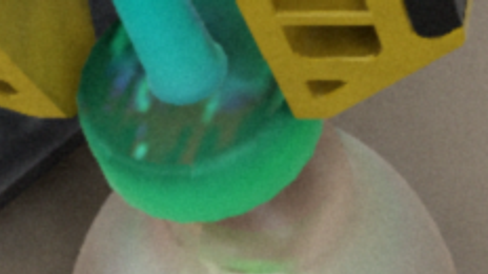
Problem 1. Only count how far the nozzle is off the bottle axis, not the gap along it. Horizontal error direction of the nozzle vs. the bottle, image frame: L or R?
L

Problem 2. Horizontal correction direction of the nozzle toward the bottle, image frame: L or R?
R

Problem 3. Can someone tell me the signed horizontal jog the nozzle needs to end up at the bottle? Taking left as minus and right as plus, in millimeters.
+6 mm

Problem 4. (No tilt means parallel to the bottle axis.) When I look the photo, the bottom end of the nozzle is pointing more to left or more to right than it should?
right

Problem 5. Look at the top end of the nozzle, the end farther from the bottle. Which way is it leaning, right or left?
Left

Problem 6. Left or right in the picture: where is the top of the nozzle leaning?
Left

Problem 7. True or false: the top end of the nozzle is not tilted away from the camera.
False

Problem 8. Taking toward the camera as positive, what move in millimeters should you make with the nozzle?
2 mm

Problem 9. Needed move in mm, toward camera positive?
2 mm
